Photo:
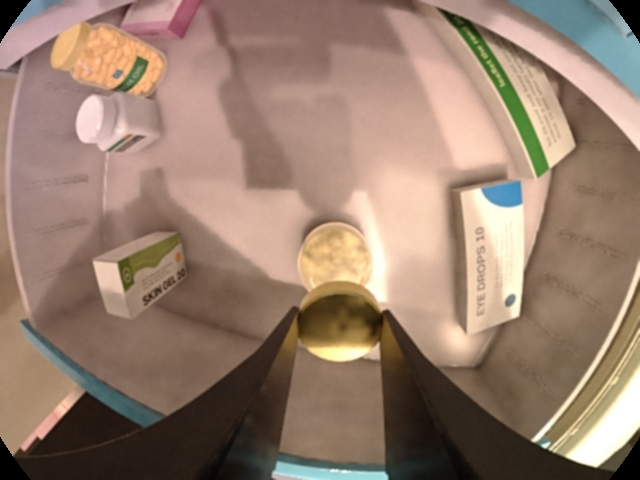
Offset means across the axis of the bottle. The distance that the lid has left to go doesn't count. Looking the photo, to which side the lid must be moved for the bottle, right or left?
Left
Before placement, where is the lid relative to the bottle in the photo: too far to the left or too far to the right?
It's too far to the right.
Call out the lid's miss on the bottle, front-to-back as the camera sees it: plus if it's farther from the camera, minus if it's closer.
+5 mm
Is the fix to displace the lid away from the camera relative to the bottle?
No
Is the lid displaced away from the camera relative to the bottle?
Yes
